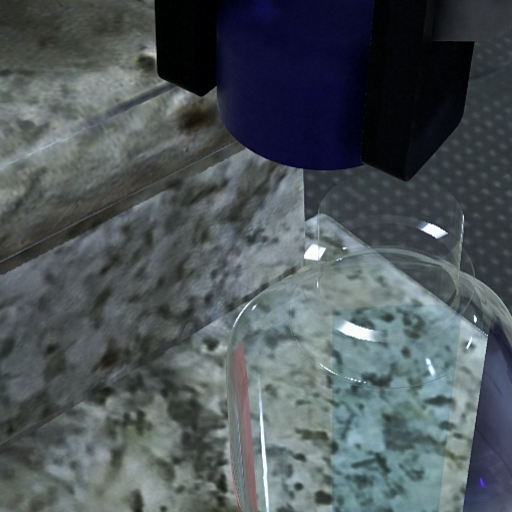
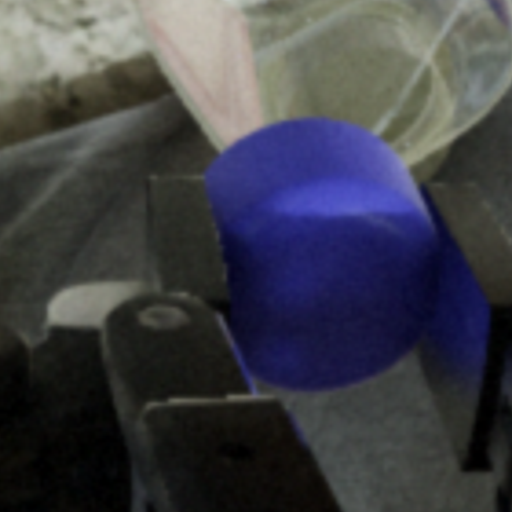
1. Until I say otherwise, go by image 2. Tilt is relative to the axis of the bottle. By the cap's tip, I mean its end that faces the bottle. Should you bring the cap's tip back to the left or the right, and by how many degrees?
The right, 4°
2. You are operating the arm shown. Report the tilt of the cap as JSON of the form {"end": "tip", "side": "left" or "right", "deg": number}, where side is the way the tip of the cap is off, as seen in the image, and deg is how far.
{"end": "tip", "side": "left", "deg": 4}
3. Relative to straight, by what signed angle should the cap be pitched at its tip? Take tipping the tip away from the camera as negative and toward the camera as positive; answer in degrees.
-3°
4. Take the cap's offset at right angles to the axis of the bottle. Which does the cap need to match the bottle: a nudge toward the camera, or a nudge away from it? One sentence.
It needs a nudge toward the camera.
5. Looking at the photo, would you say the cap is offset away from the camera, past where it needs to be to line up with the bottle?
Yes
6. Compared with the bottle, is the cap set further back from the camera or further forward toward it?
Further back
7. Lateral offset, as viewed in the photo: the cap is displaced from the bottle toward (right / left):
Left
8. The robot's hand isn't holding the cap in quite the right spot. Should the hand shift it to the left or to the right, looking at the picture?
It should shift it to the right.
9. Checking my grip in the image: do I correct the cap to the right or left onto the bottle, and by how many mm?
Right, 12 mm
